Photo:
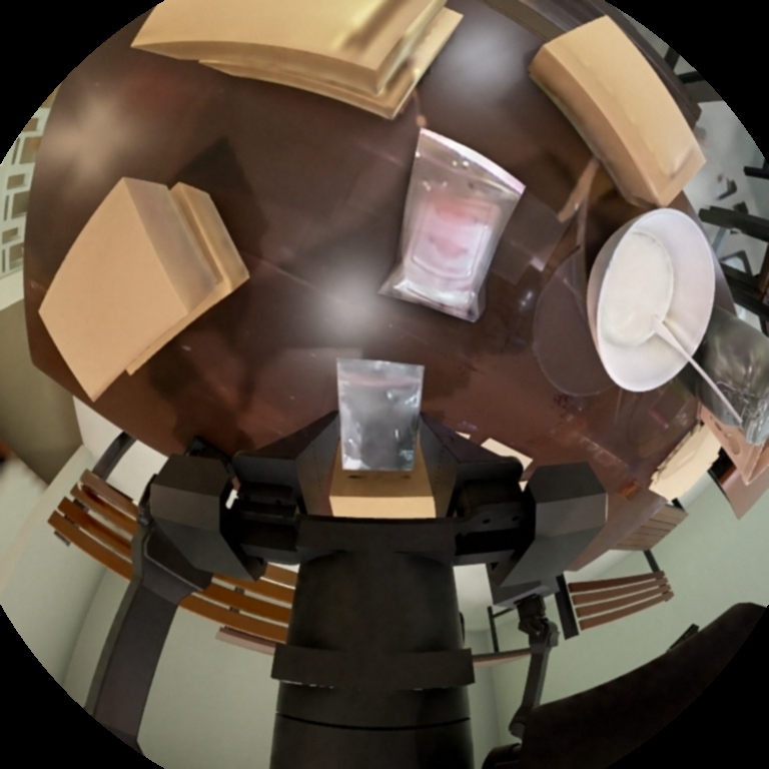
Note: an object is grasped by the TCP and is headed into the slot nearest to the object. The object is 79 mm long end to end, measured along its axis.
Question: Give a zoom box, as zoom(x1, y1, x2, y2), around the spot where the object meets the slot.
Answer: zoom(240, 310, 470, 540)
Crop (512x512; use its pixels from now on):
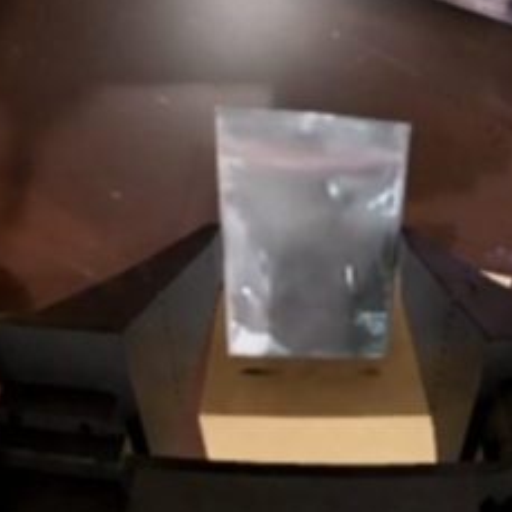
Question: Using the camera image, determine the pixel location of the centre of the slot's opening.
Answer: [309, 372]
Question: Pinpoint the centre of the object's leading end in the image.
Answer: [307, 357]
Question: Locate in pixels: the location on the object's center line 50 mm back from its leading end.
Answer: [306, 211]
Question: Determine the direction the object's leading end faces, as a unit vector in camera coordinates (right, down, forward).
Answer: [-0.01, 0.92, 0.40]
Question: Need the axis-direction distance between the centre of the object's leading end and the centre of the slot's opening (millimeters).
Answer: 26.0 mm
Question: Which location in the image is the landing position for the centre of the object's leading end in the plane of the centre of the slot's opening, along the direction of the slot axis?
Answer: [308, 409]
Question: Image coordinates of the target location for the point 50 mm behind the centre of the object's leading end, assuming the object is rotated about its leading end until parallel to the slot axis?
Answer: [303, 225]
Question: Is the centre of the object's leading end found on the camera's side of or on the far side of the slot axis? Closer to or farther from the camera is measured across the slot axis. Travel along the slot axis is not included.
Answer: Camera's side
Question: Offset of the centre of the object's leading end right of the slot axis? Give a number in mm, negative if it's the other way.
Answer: -0.6
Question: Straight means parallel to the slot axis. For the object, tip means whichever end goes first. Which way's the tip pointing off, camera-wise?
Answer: Toward the camera.
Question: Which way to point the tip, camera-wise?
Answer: Away from the camera.
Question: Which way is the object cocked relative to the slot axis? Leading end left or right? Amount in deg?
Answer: Left, 1.2 deg
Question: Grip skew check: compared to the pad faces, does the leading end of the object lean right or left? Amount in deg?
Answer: Right, 0.6 deg
